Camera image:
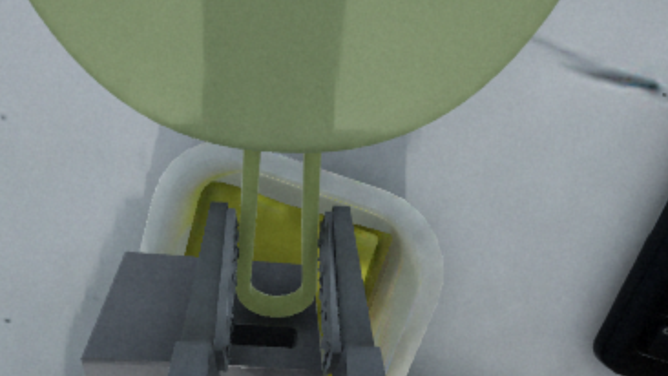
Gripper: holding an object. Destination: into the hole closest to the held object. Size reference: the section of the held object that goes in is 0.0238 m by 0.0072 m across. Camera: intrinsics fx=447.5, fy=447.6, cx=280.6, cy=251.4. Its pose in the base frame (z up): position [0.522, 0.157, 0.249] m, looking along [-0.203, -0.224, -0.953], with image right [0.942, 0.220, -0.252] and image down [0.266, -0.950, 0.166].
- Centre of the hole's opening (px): [256, 335]
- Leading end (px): [275, 311]
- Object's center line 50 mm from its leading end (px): [281, 157]
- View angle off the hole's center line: 40°
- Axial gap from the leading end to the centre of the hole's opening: 2 mm
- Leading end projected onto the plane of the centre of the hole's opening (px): [274, 315]

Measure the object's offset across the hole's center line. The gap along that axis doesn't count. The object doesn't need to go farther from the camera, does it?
No, it doesn't.

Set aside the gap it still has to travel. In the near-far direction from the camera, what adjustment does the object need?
Move it nearer the camera.

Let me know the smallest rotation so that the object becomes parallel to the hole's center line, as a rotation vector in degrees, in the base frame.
[4, 2, -5]

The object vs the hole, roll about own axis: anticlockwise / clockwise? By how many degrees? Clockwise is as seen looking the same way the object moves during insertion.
Clockwise, 1°

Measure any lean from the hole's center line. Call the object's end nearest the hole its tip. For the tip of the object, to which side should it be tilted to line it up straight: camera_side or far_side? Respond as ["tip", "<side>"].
["tip", "far_side"]

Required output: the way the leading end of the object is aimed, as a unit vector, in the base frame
[0.07, -0.92, -0.38]

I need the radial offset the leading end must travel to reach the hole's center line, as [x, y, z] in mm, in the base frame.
[-2.3, -4.2, 8.6]

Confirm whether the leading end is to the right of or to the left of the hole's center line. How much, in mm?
Right, 5 mm

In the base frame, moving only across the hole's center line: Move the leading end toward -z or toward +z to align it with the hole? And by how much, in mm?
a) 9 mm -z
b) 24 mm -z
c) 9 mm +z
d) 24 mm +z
c

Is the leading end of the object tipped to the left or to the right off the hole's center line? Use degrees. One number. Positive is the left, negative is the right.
-4

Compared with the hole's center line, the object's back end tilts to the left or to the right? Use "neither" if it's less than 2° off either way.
Left
